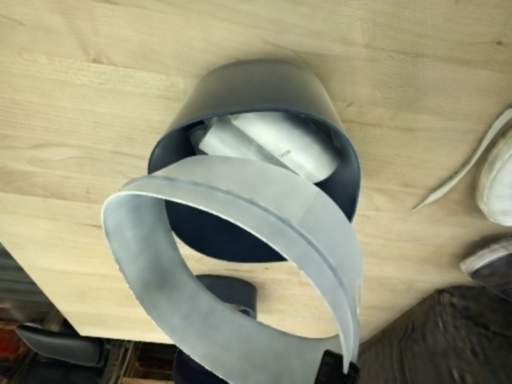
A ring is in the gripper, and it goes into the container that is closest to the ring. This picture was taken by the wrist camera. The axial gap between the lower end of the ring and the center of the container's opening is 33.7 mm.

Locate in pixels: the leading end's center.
[248, 256]

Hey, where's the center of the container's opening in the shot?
[255, 205]

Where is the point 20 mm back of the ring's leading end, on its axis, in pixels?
[229, 280]

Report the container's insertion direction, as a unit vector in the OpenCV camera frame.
[0.04, -0.67, 0.74]

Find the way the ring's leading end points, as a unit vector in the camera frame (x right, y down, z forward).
[0.48, -0.48, 0.73]

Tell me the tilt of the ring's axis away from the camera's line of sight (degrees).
54

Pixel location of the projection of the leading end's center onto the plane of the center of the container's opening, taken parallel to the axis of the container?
[251, 214]

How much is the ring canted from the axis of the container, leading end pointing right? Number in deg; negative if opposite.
+27

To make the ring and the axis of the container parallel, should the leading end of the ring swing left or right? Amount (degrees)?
27° left

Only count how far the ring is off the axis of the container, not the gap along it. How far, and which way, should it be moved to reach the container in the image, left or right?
2.1 mm right

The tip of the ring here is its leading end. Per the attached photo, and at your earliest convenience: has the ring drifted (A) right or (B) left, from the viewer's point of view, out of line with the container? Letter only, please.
B

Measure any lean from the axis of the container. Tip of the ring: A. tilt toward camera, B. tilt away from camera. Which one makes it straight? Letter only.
A

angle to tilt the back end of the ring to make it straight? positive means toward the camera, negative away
-7°

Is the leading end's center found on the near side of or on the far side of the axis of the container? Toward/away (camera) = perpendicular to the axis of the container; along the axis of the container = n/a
Far side
